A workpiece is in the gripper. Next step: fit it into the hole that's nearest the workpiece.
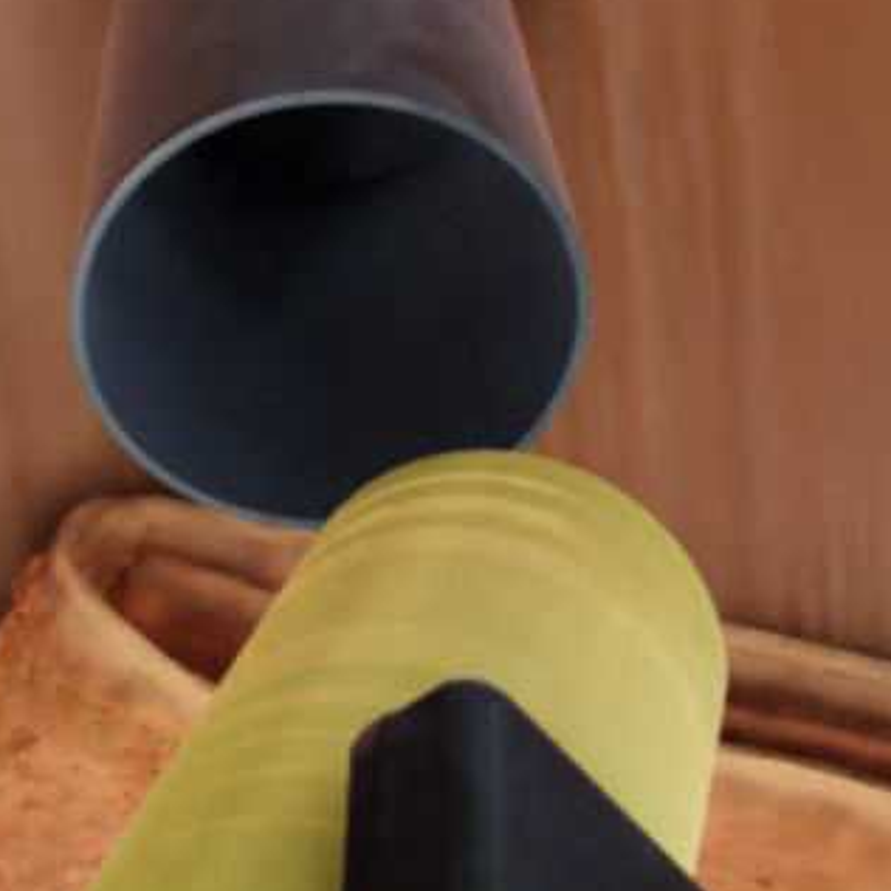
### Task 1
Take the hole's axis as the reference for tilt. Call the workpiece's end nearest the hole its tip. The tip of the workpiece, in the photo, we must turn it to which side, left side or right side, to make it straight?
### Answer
left

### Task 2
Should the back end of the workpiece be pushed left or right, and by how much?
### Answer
Right, 16°

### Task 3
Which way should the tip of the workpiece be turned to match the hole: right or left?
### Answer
Left

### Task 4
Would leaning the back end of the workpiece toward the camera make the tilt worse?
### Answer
Yes

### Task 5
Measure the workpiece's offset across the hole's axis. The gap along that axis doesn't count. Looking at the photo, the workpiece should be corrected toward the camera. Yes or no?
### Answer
Yes

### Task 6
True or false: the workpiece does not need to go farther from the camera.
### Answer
True

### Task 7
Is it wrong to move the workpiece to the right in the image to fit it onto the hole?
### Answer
Yes

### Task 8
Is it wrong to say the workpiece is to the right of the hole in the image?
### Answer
No
